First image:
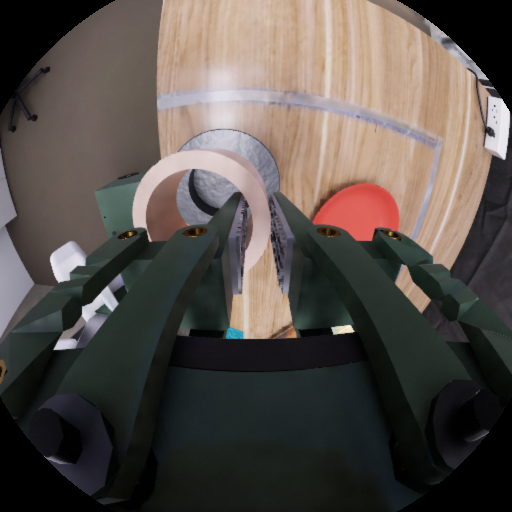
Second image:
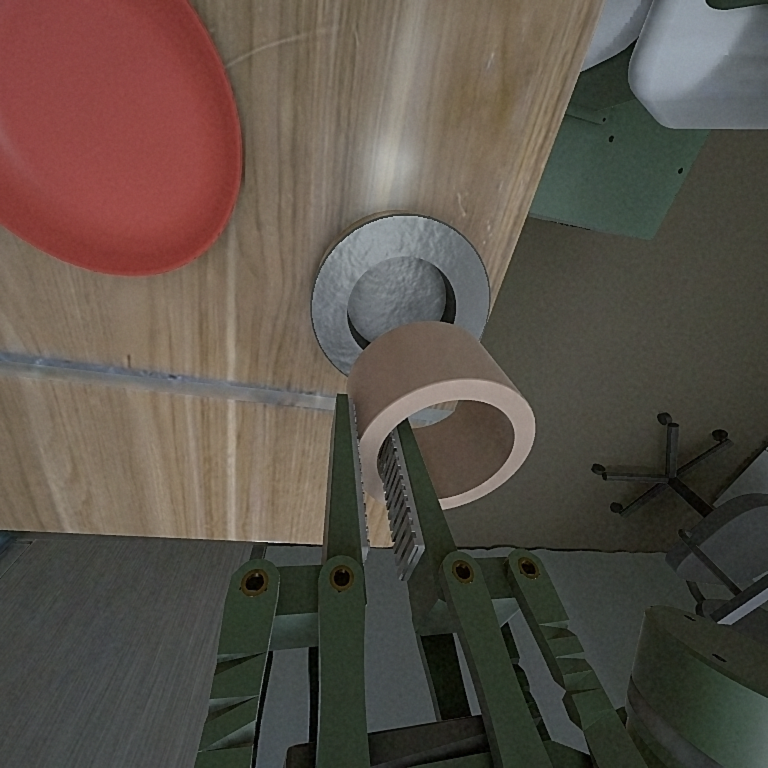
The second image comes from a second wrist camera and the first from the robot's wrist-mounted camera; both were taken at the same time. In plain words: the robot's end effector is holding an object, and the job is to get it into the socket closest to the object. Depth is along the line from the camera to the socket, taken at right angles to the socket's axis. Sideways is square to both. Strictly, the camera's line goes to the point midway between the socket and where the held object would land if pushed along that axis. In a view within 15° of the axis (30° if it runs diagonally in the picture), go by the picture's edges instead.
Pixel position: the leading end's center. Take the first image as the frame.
(213, 200)
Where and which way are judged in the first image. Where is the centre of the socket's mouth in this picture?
(222, 186)
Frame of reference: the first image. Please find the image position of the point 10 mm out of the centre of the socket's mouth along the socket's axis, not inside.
(221, 188)
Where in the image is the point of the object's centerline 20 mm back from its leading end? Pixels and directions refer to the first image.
(207, 208)
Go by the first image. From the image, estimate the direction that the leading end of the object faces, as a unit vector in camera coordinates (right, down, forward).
[0.00, -0.51, 0.86]
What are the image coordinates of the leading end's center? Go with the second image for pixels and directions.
(418, 387)
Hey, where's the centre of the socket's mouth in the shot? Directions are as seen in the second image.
(402, 314)
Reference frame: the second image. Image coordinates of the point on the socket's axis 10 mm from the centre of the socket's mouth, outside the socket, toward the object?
(404, 318)
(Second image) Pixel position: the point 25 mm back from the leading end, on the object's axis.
(431, 417)
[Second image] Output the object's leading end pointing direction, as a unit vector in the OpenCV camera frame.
[-0.15, -0.57, 0.81]
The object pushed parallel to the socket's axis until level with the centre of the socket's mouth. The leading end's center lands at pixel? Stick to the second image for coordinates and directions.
(397, 330)
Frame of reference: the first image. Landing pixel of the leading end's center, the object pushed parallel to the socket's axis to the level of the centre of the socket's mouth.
(222, 175)
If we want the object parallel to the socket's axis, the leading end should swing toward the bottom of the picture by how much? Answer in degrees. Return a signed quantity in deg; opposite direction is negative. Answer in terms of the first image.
-5
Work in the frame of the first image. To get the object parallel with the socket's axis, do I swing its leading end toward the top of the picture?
yes
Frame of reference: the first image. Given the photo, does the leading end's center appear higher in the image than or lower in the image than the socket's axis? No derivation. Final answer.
higher
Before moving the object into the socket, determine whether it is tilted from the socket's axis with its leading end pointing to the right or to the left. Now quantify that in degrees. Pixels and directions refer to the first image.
4° right
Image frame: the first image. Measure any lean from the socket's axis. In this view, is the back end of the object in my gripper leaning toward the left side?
Yes
